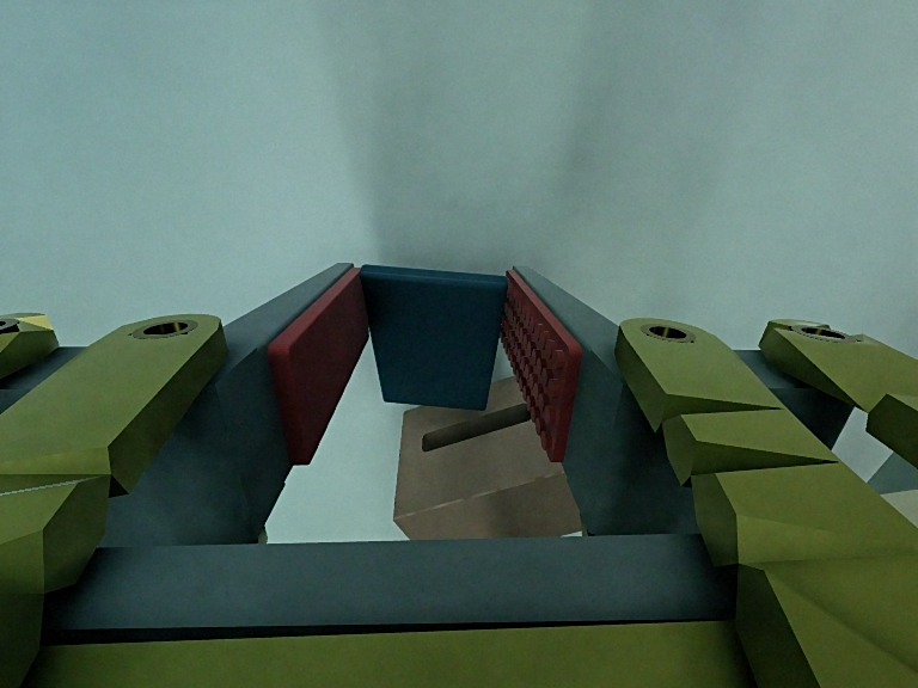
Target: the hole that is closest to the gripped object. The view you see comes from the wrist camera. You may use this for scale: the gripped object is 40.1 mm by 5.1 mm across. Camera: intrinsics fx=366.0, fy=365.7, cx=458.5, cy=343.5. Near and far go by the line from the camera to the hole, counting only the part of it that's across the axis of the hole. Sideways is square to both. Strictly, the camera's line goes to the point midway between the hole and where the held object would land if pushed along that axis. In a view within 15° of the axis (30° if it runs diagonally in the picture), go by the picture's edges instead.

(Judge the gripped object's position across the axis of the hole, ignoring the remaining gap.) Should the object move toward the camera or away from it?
toward
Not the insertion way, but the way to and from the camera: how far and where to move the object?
9.5 mm closer to the camera
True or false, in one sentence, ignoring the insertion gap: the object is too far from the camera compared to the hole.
True, it is too far from the camera.
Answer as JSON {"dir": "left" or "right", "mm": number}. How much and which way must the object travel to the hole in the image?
{"dir": "right", "mm": 9.0}
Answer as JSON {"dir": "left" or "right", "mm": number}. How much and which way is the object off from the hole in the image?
{"dir": "left", "mm": 9.0}
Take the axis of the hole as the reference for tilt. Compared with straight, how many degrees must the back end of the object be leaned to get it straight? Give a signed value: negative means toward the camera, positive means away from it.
+22°
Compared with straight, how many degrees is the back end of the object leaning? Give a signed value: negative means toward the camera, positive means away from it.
-22°
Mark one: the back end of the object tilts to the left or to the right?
right
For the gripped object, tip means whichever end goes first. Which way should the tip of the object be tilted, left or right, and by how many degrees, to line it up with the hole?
Right, 16 degrees
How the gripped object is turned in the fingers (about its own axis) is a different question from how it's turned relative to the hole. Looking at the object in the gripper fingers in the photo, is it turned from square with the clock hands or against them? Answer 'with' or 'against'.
with
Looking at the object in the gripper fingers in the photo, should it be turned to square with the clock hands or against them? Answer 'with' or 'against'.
against
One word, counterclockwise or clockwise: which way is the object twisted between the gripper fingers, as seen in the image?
clockwise
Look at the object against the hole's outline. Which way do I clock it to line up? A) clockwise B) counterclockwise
B
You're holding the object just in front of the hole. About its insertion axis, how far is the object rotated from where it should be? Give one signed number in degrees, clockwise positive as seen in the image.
+10°
